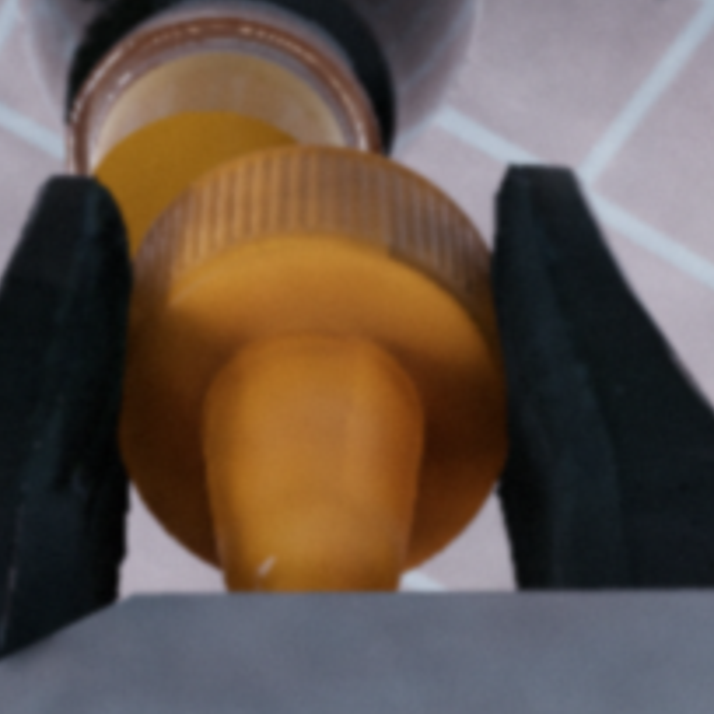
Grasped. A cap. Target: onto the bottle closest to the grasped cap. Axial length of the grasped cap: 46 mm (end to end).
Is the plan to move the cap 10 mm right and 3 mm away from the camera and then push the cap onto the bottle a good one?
No. That move goes the wrong way. Swing the cap's tail end 4° away from the camera, pivoting on its leading end. Move the cap 10 mm left and 3 mm away from the camera. Then push it straight on.
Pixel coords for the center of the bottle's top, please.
(211, 239)
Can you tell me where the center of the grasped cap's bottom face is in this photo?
(312, 322)
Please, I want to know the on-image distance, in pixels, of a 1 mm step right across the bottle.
10.8
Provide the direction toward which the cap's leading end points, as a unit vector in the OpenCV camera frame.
[0.08, -0.37, 0.92]
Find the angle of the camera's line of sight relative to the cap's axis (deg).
23°
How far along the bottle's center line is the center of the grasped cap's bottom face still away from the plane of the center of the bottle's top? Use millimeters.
20 mm
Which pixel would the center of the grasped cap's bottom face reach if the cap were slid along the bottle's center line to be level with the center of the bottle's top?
(317, 221)
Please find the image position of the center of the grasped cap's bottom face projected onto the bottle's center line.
(195, 341)
